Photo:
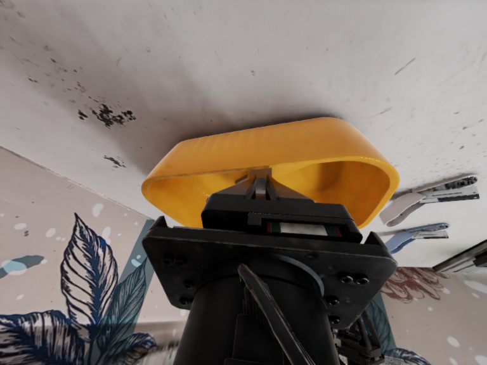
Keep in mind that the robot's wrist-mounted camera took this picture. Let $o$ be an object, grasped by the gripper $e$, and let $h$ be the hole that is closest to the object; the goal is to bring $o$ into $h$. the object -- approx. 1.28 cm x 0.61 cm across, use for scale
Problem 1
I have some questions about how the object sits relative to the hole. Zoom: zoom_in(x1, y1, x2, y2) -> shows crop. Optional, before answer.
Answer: zoom_in(220, 130, 320, 230)
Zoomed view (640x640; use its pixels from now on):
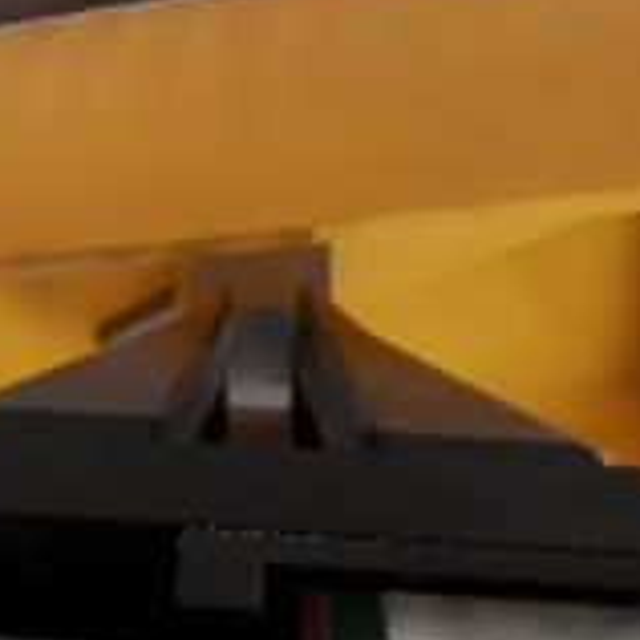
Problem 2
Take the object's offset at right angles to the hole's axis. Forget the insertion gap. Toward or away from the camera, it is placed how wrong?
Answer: Too much toward the camera
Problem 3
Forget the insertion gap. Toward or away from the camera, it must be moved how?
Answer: Away from the camera
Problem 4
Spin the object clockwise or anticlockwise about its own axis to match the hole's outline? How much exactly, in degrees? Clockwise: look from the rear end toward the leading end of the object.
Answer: 1 deg clockwise
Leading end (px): [260, 391]
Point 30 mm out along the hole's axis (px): [246, 349]
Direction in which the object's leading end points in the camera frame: [0.05, 0.58, 0.82]
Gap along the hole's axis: 21.9 mm
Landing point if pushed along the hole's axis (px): [258, 456]
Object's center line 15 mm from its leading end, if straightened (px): [261, 339]
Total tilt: 1 deg
